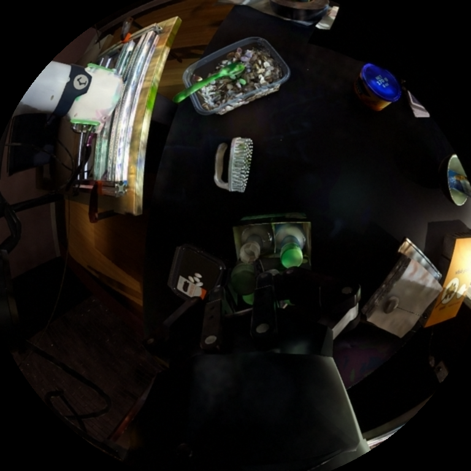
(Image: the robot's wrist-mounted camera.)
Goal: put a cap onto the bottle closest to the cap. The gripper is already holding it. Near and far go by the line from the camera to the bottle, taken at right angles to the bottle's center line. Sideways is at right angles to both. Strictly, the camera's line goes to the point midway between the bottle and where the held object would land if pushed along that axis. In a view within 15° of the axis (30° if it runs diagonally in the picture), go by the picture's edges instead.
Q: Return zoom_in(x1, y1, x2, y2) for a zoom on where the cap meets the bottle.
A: zoom_in(210, 210, 310, 310)
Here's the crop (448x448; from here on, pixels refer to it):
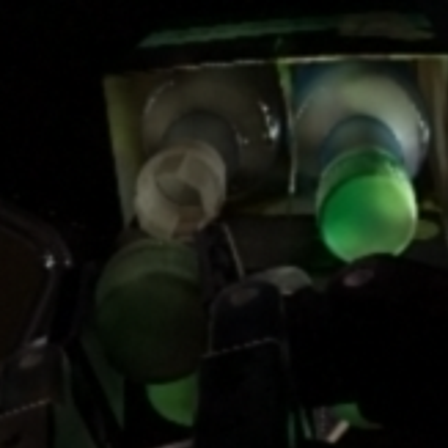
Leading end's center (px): [156, 291]
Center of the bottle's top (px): [172, 208]
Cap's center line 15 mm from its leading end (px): [156, 321]
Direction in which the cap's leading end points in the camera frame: [0.04, -0.20, 0.98]
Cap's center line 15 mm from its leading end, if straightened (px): [140, 327]
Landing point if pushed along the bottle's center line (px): [185, 223]
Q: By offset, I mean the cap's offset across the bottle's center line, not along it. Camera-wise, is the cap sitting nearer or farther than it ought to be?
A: farther
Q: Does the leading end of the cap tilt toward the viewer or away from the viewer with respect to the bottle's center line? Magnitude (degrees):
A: 10 degrees away
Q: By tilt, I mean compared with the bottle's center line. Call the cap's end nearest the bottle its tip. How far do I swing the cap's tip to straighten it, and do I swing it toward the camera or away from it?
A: 10°, toward the camera
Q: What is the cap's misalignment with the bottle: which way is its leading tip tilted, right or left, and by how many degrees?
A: Left, 9 degrees
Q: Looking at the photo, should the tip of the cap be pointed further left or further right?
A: It should be pointed further right.
